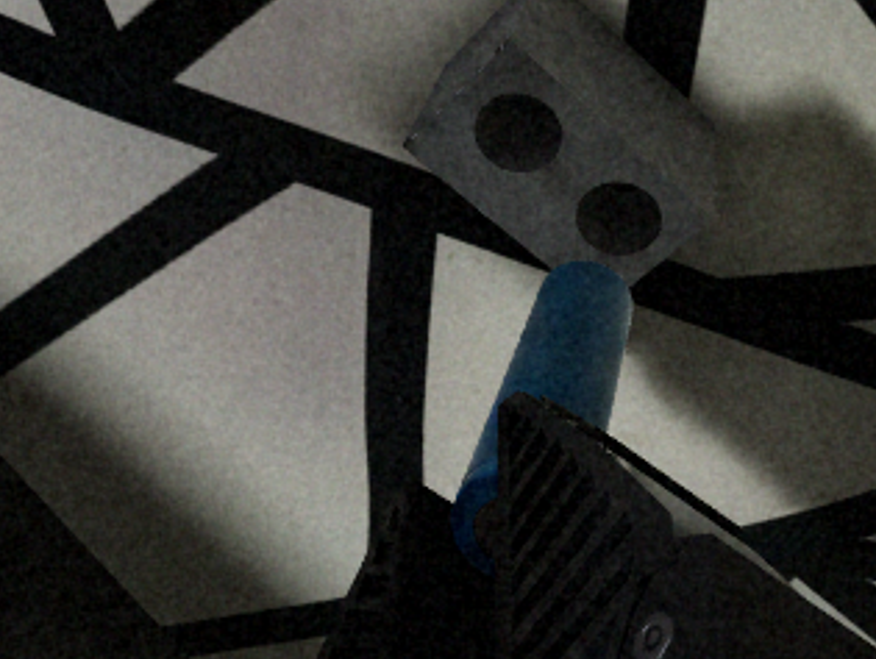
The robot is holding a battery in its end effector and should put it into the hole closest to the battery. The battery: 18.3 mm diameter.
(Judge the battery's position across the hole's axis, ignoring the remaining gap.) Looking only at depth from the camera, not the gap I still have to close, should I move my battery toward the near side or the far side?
Toward the far side.

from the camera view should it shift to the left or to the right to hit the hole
to the right

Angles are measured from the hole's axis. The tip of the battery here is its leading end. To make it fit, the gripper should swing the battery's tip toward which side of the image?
Left

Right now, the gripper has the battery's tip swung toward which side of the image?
Right

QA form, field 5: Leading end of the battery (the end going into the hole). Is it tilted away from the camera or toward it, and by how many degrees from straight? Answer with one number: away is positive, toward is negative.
9.3°

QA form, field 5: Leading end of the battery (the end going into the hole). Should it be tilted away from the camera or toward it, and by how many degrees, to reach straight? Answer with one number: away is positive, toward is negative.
-9.3°
